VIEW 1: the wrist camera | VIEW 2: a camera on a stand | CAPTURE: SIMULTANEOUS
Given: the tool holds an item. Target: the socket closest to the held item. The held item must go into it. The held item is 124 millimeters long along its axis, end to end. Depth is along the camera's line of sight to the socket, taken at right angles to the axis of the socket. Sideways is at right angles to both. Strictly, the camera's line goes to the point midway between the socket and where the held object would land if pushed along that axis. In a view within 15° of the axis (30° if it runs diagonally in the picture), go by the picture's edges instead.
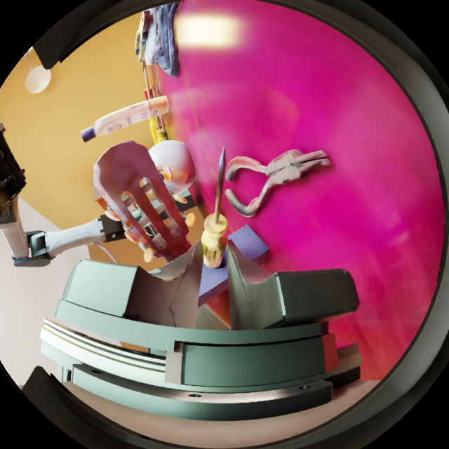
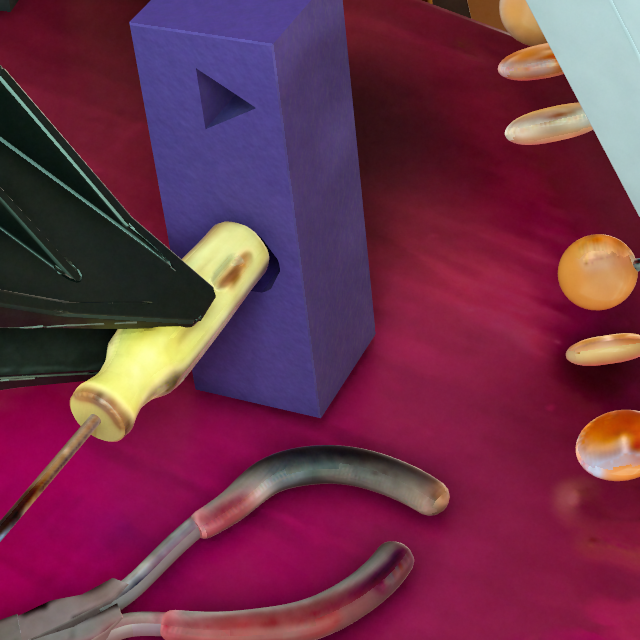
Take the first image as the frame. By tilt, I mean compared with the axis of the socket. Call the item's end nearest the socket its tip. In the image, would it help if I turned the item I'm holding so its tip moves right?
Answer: Yes

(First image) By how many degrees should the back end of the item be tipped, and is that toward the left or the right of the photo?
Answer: 5°, toward the left.

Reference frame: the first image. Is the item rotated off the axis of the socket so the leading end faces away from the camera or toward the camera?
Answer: away

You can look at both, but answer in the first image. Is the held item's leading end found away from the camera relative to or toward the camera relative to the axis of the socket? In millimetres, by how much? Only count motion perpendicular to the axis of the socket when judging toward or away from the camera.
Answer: toward, 1.6 mm
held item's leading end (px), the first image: (212, 260)
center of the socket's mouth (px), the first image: (218, 259)
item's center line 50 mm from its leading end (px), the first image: (215, 235)
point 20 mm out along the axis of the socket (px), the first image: (217, 249)
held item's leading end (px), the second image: (242, 246)
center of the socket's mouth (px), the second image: (242, 259)
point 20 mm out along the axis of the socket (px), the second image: (207, 306)
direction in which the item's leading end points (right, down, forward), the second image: [0.48, -0.62, 0.62]
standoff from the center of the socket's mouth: 1.7 mm
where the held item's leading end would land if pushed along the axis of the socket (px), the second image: (244, 242)
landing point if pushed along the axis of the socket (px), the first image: (212, 261)
